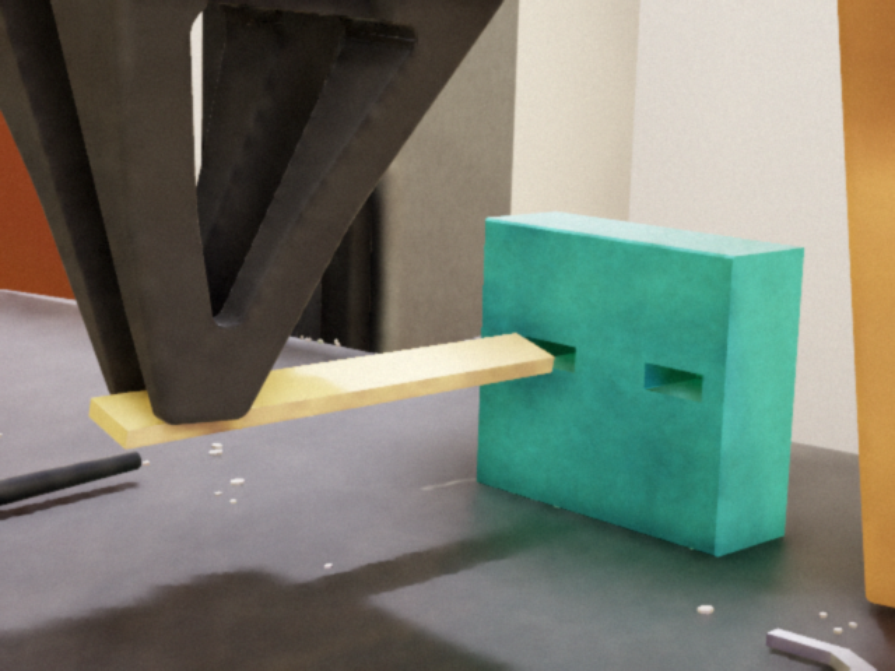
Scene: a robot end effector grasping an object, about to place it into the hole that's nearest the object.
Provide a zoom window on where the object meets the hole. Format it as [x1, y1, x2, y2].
[360, 200, 640, 480]
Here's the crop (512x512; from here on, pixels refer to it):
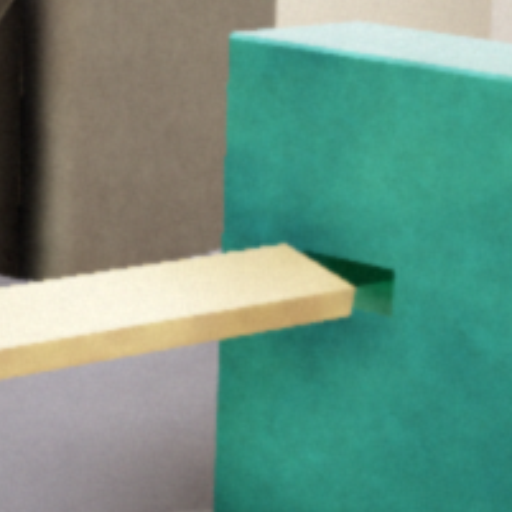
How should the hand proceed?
Twist the object 14° counterclockwise, as seen from its tail end. Move the object 0.8 mm toward the bottom of the picture and 2.4 mm to the far side. Then slide it straight in.
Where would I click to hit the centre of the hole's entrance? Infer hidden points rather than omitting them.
(346, 283)
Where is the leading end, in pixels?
(319, 279)
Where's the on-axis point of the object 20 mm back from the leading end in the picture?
(168, 303)
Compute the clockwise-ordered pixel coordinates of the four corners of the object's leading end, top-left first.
(286, 243), (361, 286), (354, 315), (279, 271)
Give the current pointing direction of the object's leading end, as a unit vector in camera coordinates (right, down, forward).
[0.73, -0.11, 0.67]
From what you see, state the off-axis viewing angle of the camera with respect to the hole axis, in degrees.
44
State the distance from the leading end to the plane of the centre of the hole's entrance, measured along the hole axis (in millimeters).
6.1
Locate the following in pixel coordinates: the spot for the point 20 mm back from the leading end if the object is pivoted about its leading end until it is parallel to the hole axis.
(171, 304)
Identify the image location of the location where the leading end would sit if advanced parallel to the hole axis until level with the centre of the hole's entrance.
(362, 271)
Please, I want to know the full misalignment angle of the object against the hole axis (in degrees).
1
